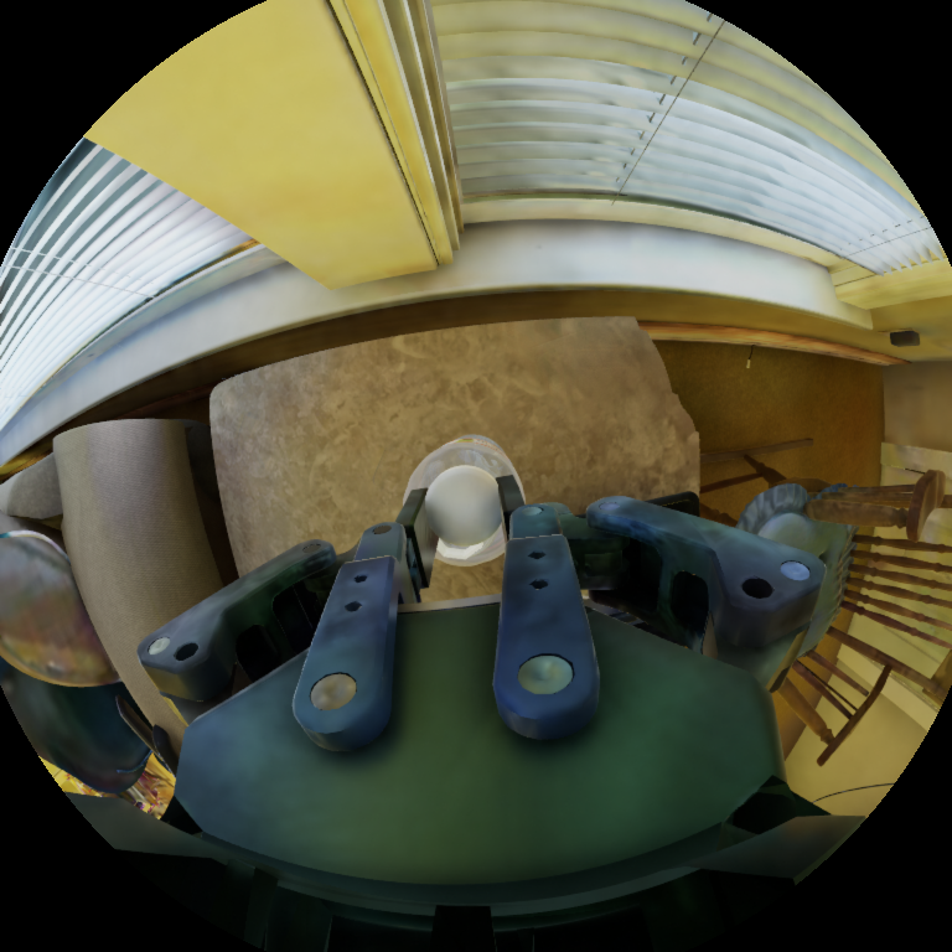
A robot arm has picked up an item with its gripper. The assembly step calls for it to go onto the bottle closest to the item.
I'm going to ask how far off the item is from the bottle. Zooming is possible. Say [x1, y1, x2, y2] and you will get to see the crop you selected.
[340, 400, 530, 590]
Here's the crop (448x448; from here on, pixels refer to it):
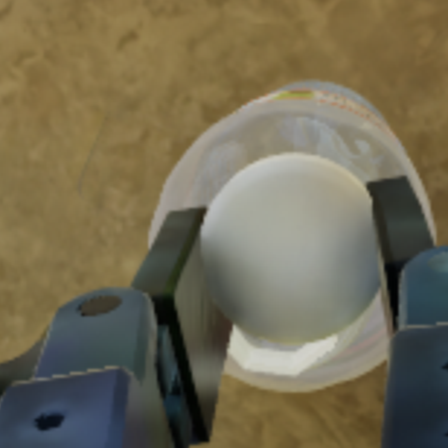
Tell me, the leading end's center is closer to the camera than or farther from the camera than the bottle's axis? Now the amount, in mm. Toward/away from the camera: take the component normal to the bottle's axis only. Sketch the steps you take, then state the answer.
Leading end at (294, 243), bottle at (275, 314)
Gap along the axis ≈ 6.1 mm
Pushed straight on, it lands at (296, 234)
Its miss has a component of 82.5 px closer to the camera
Scale that way ≈ 5.83 px/mm
Offset = 82.5 / 5.83 = 14.2 mm
Answer: Closer, 14.2 mm
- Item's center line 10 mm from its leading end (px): (292, 254)
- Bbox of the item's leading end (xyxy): [205, 153, 384, 330]
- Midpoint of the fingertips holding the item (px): (298, 255)
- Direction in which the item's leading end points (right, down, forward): [0.00, -0.09, 1.00]
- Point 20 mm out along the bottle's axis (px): (264, 357)
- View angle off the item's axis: 10°
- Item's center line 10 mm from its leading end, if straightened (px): (290, 259)
